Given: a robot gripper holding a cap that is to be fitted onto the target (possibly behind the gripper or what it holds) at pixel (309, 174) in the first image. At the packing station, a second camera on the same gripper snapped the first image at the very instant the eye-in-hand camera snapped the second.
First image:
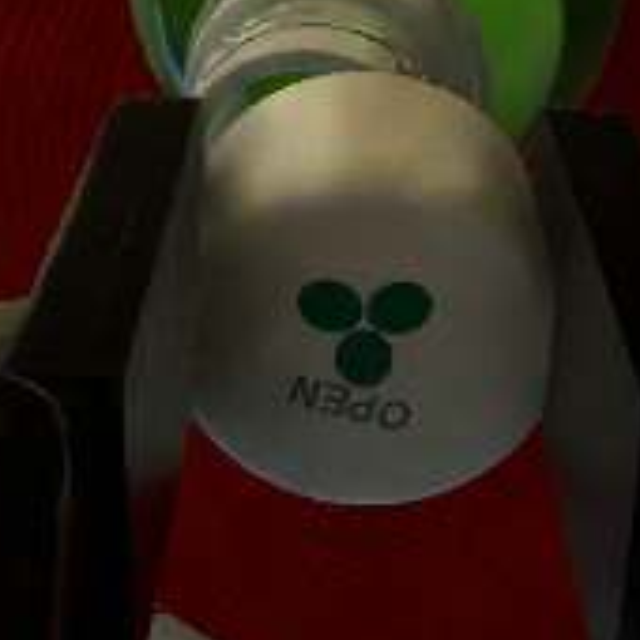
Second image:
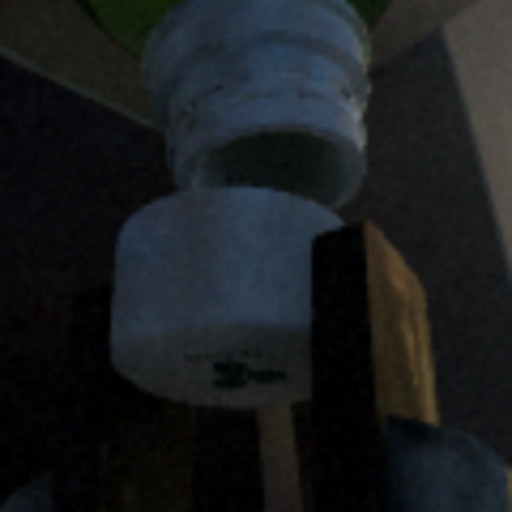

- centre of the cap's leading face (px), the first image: (363, 225)
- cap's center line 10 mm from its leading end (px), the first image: (364, 292)
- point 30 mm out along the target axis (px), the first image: (248, 379)
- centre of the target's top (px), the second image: (271, 181)
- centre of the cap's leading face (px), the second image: (235, 243)
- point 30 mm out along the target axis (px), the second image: (298, 394)
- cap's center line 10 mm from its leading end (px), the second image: (234, 314)
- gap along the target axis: 7.5 mm
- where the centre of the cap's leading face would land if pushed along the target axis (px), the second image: (231, 195)
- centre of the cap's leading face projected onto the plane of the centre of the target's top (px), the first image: (371, 183)
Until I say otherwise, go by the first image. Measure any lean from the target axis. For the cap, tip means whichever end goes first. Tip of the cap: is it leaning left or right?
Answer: Left.
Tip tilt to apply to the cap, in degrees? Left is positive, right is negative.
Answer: -6°
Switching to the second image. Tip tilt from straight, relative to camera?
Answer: 3° toward the camera.
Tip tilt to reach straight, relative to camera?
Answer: 3° away from the camera.
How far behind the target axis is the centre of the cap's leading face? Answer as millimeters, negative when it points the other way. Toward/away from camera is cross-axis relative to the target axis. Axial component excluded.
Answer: 2.0
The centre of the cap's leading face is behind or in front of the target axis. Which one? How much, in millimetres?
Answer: 2.0 mm behind
